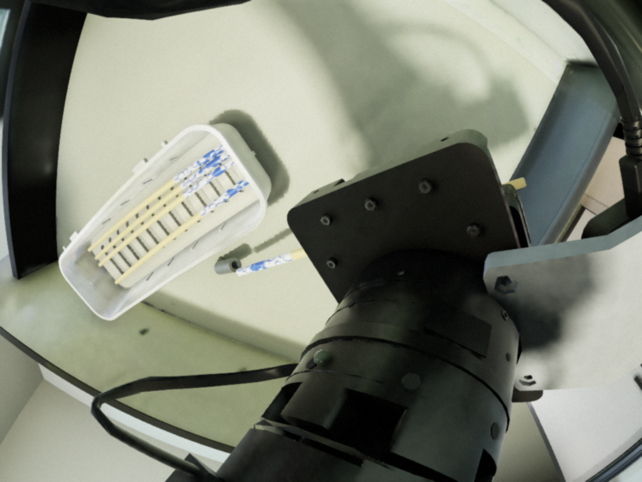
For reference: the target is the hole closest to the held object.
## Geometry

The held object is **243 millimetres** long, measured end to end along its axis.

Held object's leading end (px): [238, 272]
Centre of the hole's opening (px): [235, 264]
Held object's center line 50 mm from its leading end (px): [272, 262]
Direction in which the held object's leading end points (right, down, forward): [-0.74, 0.25, 0.62]
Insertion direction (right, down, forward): [-0.68, 0.16, 0.72]
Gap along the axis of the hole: 7 mm
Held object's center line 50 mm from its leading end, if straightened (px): [267, 268]
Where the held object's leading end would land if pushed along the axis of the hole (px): [235, 273]

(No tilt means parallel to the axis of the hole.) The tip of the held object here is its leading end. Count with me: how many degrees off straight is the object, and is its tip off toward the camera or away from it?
7 degrees, toward the camera.

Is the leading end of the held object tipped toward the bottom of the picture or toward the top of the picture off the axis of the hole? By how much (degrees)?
Down, 5°

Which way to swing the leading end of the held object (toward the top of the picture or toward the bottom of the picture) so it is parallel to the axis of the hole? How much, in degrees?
Up, 5°
